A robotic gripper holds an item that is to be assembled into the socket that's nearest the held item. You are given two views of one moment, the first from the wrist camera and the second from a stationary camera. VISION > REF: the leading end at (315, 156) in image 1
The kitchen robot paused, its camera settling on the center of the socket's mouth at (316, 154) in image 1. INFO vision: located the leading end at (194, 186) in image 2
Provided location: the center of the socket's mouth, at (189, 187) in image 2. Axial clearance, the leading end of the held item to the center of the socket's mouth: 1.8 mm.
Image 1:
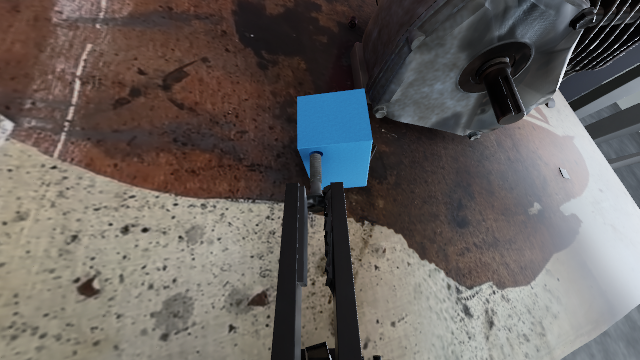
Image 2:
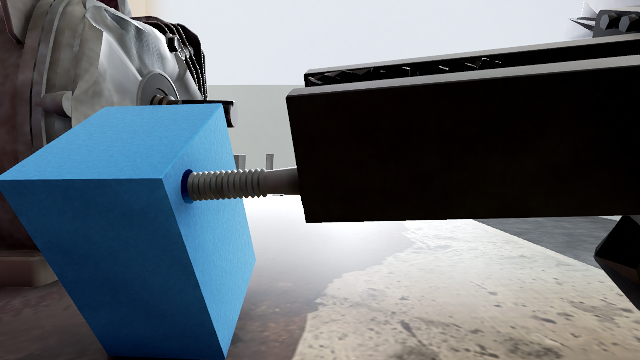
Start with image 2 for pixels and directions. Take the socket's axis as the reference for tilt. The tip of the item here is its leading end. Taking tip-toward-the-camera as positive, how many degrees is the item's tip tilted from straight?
-3 degrees
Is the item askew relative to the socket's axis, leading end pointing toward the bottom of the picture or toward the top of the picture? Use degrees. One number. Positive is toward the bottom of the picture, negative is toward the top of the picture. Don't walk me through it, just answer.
3
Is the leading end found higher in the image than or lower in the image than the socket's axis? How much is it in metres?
0.0001 m higher
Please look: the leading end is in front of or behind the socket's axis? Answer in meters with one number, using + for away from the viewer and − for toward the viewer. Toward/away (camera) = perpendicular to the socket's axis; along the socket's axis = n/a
-0.0006
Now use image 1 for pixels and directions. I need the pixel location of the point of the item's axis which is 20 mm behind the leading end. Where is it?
(315, 183)
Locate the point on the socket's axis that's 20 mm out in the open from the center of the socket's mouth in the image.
(317, 182)
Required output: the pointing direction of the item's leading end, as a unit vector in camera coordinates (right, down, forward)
[-0.02, -0.88, 0.47]
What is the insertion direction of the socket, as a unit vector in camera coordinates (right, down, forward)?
[-0.04, -0.91, 0.41]
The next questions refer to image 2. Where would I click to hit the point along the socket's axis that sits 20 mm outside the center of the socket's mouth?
(261, 186)
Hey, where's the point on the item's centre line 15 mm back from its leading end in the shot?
(248, 183)
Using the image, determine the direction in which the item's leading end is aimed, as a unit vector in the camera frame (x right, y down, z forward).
[-0.99, 0.06, 0.14]
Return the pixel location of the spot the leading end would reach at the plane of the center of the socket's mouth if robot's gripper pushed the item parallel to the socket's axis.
(188, 186)
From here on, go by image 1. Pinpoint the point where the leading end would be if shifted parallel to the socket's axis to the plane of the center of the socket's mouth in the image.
(315, 154)
